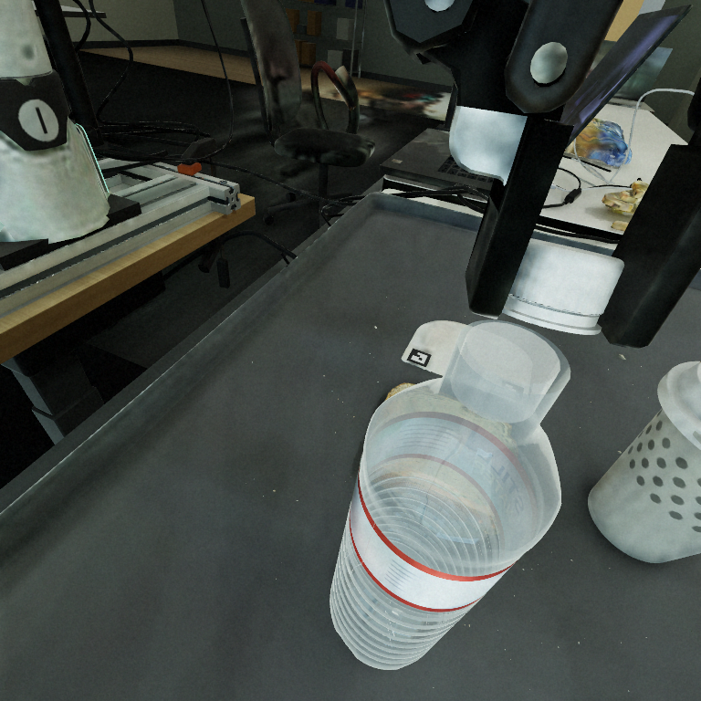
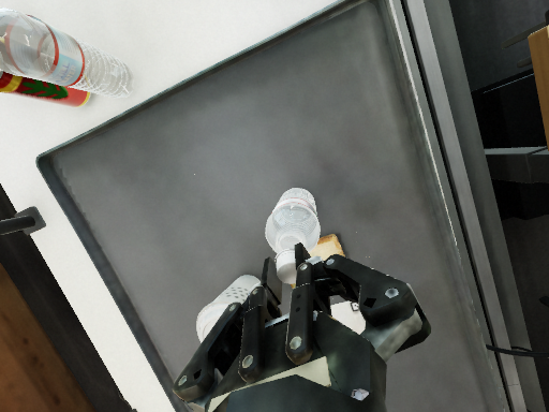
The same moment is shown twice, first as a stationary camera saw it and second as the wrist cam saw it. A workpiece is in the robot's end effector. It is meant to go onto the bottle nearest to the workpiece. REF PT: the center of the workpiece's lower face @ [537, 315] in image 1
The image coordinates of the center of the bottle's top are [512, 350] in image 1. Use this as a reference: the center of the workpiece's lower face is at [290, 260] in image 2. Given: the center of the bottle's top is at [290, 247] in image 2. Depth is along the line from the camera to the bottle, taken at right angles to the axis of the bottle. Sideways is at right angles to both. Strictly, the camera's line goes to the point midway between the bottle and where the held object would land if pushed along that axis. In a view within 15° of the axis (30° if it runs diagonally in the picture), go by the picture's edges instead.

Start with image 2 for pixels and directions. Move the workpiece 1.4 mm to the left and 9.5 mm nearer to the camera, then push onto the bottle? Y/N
No. Tilt the workpiece's rear end 10 degrees to the left and 16 degrees nearer to the camera, pivoting on its leading end. Then make that move, and push it straight on.
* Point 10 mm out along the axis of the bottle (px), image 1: [528, 316]
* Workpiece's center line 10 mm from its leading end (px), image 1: [552, 274]
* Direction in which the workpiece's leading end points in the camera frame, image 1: [-0.19, 0.91, 0.38]
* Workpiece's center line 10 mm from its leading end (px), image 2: [291, 268]
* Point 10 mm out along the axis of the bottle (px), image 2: [289, 251]
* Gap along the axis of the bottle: 5.6 mm
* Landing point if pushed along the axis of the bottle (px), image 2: [290, 257]
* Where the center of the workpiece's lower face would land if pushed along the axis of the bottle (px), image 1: [527, 333]
